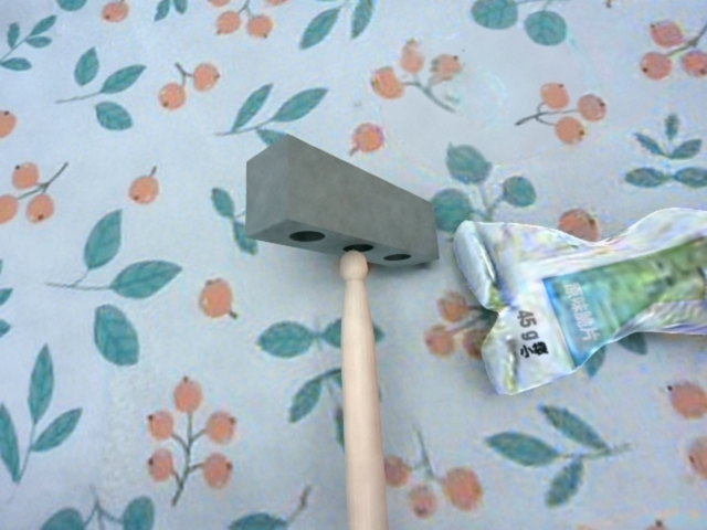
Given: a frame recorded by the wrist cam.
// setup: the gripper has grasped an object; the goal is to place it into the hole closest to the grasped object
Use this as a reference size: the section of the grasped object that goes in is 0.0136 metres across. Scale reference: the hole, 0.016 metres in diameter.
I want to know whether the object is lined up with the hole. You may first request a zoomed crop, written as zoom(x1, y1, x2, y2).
zoom(280, 200, 430, 350)
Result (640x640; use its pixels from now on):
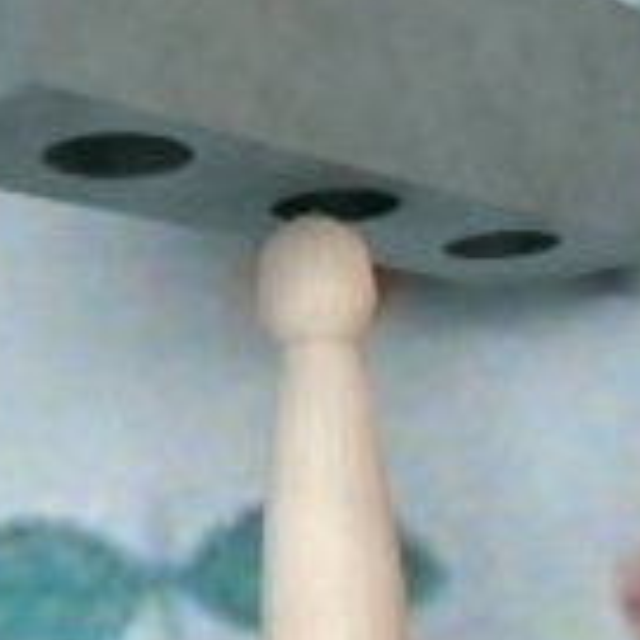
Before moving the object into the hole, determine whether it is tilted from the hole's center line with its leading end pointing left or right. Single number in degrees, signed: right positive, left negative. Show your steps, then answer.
Leading end at [311, 217]
30 mm back along its center line: [326, 472]
If it were straight, that would be at [325, 475]
The difference has a component of 1.0 px right
At about 8.97 px/mm, that's 1.0 / 8.97 = 0.1 mm
Its back end leans asin(0.1 / 30) = 0° that way
Answer: 0
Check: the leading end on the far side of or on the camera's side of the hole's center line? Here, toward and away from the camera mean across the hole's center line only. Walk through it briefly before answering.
Leading end at [311, 217], hole at [336, 207]
Gap along the axis ≈ 2.8 mm
Pushed straight in, it lands at [310, 194]
Its miss has a component of 13.8 px towards the camera
Scale that way ≈ 2.19 px/mm
Offset = 13.8 / 2.19 = 6.3 mm
Answer: Camera's side
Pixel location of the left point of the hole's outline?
[269, 210]
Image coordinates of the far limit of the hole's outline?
[336, 223]
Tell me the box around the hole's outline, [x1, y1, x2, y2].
[270, 188, 402, 223]
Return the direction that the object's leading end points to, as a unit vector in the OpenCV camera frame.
[-0.05, -0.95, 0.30]
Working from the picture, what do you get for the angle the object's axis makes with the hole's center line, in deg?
5°
